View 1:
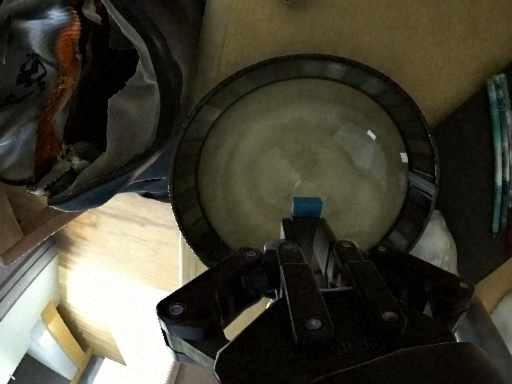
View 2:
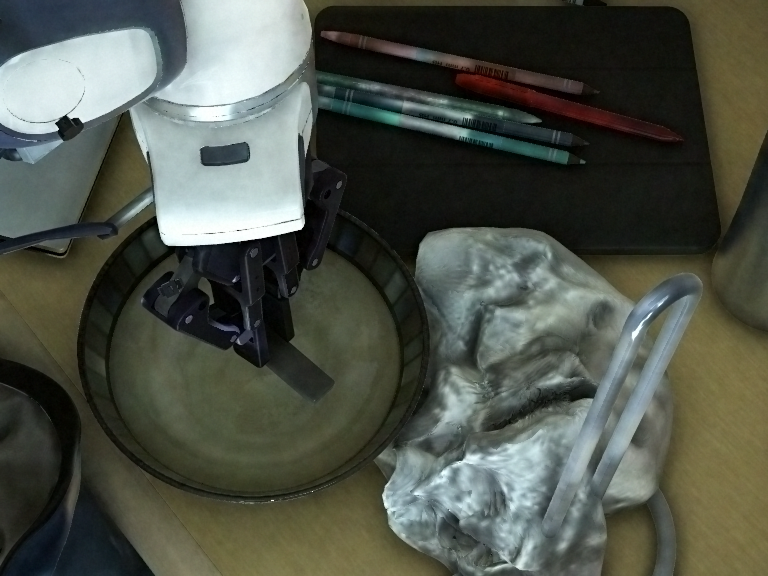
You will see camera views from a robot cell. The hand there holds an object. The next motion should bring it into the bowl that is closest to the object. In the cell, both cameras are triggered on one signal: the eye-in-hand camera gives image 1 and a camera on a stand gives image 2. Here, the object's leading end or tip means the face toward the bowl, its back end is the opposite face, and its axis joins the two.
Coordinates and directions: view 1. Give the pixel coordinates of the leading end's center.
(300, 239)

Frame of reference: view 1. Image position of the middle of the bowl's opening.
(308, 208)

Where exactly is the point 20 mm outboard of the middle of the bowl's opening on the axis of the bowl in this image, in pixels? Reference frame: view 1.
(310, 225)

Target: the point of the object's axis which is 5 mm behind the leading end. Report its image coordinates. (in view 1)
(301, 244)

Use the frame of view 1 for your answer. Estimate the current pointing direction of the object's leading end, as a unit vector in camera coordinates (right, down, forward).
[0.03, -0.52, 0.86]

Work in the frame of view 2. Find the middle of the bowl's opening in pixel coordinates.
(254, 337)

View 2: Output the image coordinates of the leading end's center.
(276, 356)

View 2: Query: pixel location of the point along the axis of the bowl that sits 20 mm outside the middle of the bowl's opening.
(253, 320)

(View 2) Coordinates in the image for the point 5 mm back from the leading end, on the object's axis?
(277, 352)

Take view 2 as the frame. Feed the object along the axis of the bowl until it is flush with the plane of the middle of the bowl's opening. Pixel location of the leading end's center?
(276, 362)

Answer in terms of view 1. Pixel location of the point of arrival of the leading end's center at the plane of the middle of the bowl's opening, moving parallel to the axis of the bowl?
(300, 232)

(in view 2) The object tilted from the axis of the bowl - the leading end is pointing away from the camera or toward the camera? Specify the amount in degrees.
0 degrees

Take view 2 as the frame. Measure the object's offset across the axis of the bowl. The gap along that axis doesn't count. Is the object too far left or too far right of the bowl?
right

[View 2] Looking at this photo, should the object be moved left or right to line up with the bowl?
It should be moved left.

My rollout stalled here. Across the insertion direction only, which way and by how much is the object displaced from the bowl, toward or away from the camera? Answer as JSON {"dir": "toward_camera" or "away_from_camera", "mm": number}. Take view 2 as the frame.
{"dir": "toward_camera", "mm": 17.0}

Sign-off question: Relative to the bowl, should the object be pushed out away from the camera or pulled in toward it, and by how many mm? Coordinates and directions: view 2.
Out away from the camera, 17.0 mm

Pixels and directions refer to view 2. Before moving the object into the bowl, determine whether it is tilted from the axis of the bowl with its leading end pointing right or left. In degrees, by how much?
left, 5 degrees

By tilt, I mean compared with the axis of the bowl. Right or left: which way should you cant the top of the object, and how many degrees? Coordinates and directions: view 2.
Left, 5 degrees

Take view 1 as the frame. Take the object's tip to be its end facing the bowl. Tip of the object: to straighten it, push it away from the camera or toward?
Away

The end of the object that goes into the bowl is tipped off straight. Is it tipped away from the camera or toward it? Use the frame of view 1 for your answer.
toward

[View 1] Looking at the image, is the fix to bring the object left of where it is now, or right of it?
The fix is to bring it right.

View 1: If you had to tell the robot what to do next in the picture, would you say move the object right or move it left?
I'd say move it right.
